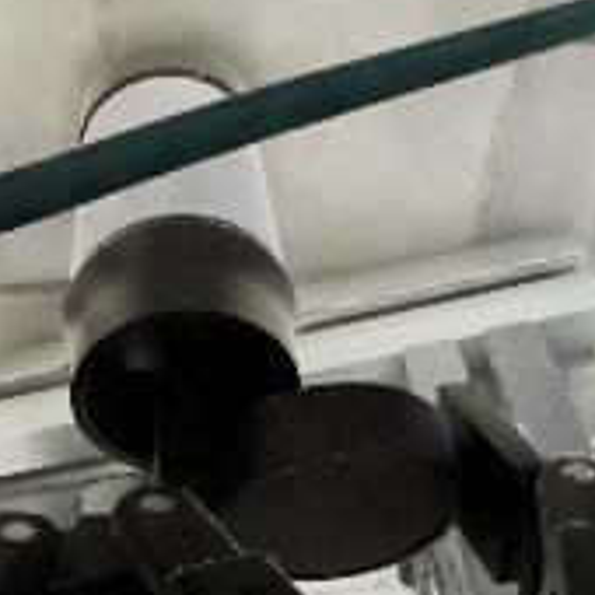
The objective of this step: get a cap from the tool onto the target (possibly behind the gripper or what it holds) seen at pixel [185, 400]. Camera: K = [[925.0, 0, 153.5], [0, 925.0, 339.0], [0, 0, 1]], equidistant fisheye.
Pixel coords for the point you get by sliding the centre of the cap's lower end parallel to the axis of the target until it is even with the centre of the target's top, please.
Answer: (320, 432)

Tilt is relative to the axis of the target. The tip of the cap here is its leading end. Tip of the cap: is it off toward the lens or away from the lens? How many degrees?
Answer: Toward the lens, 8°

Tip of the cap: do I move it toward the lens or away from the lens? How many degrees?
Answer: Away from the lens, 8°

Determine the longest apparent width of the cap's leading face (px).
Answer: 252 px

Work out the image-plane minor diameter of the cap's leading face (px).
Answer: 135 px

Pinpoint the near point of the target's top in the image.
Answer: (166, 311)

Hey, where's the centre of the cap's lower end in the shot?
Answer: (325, 458)

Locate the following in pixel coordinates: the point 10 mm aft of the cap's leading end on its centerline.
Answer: (333, 506)

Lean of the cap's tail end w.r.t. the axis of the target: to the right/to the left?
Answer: left

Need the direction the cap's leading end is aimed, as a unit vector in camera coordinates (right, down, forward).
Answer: [-0.02, -0.76, 0.65]

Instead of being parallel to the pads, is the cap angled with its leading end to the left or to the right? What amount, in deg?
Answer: right, 1°

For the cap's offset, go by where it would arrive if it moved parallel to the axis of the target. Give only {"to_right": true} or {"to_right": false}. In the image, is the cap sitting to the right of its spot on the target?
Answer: {"to_right": true}

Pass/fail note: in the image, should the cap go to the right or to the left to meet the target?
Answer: To the left

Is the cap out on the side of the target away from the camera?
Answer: Yes

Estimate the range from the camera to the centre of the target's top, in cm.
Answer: 16.0 cm
